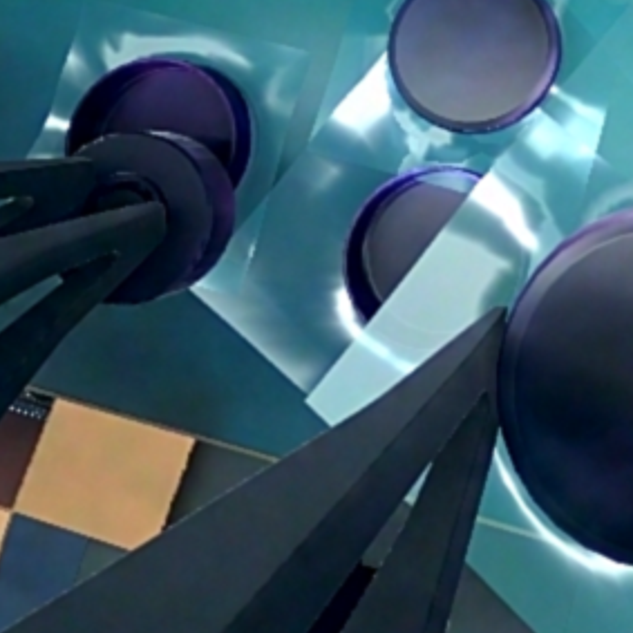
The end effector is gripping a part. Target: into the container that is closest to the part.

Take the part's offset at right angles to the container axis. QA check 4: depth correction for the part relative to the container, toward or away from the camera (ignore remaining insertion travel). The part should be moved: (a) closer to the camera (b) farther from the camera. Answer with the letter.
b
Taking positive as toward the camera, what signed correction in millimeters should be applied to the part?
-12 mm
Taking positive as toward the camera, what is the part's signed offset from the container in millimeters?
+12 mm
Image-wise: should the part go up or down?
Up
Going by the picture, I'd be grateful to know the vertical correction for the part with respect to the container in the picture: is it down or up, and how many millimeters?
Up, 25 mm
